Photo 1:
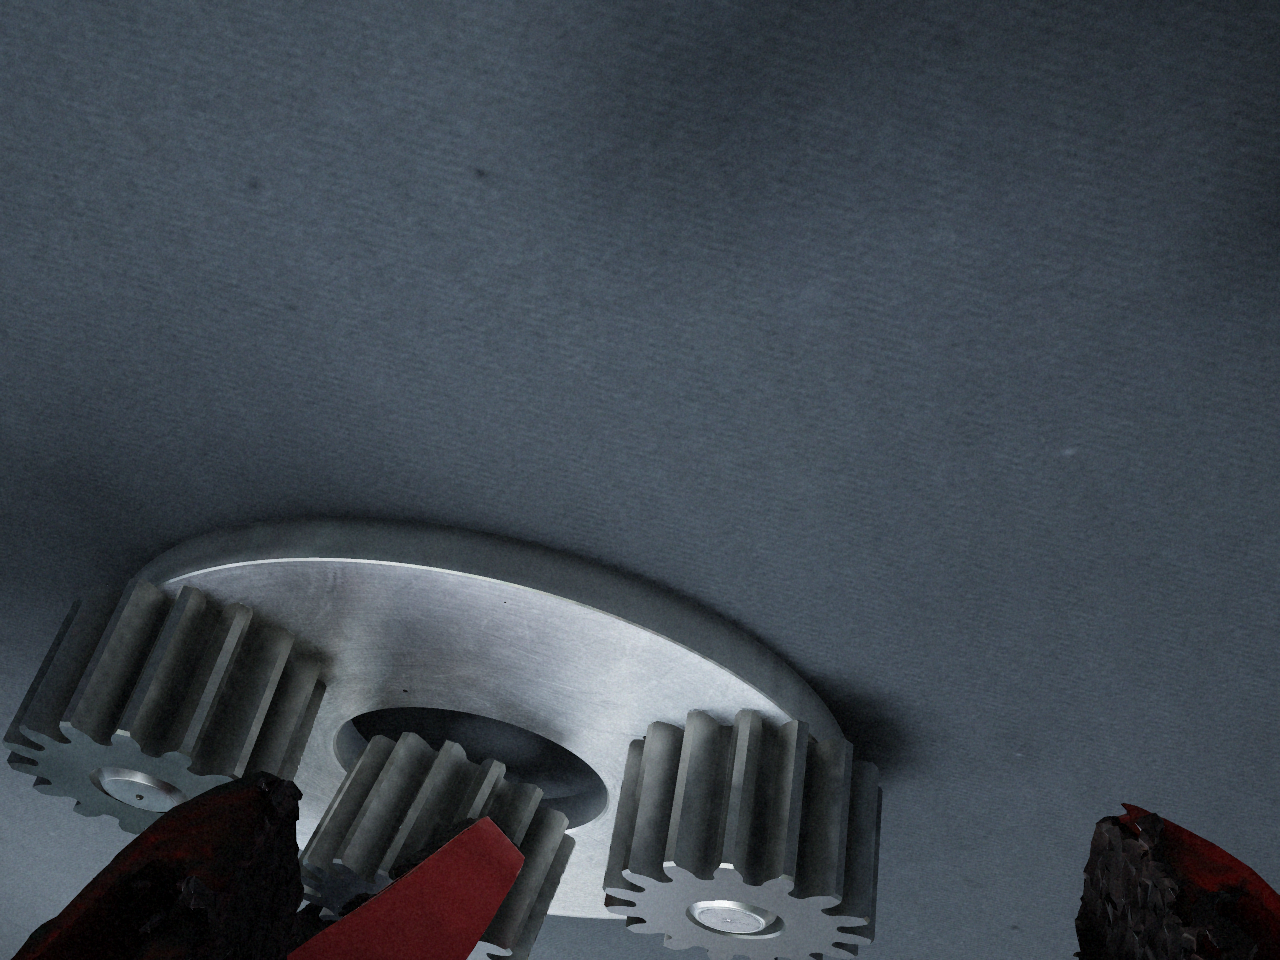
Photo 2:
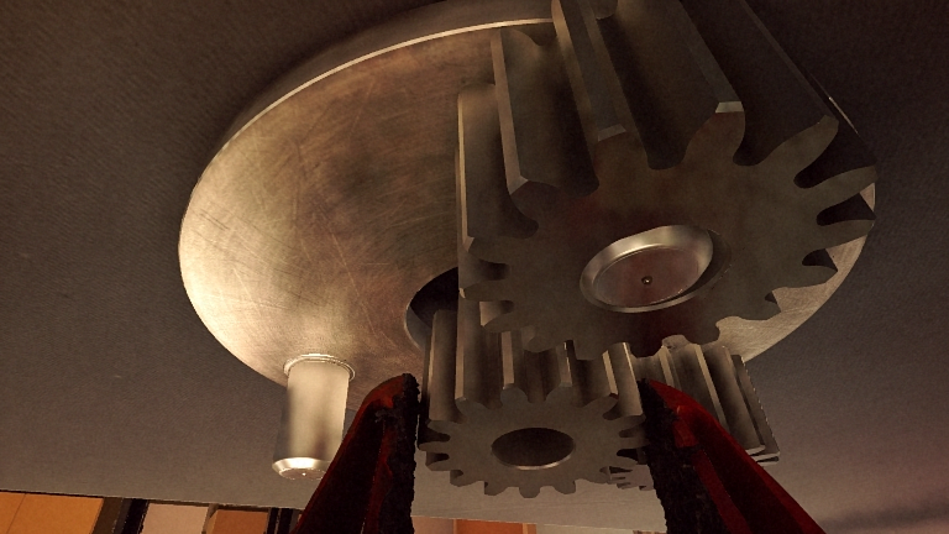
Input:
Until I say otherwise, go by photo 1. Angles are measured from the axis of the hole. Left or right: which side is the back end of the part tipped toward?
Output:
Left
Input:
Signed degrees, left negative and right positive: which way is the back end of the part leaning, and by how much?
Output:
-11°
